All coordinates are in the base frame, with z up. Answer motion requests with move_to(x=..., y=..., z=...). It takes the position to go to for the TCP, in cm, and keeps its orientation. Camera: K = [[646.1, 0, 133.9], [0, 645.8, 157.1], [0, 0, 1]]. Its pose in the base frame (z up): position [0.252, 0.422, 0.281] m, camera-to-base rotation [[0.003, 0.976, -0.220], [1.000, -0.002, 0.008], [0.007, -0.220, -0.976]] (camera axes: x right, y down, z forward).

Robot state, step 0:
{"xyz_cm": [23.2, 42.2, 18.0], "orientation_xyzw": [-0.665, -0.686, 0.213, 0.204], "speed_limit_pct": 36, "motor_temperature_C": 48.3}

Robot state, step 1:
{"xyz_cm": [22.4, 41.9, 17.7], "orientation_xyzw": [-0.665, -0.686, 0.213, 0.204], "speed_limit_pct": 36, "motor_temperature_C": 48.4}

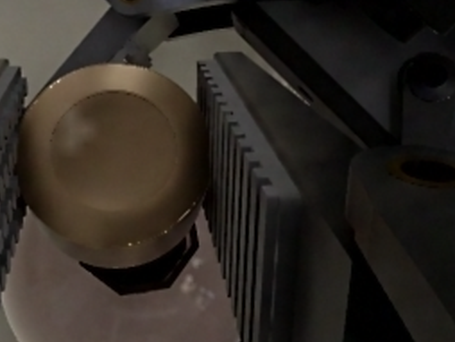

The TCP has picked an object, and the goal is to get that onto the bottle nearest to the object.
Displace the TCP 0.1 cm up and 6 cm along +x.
move_to(x=28.4, y=41.9, z=17.8)
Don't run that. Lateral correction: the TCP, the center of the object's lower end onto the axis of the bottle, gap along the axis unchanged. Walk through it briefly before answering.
Now at [22.4, 41.9, 17.7]
Move by [0.7, 0.4, 0.0]
x: 22.4 + 0.7 = 23.1
y: 41.9 + 0.4 = 42.3
z: 17.7 + 0.0 = 17.7
So: move_to(x=23.1, y=42.3, z=17.7)
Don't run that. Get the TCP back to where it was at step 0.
move_to(x=23.2, y=42.2, z=18.0)
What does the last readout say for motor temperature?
48.4 C
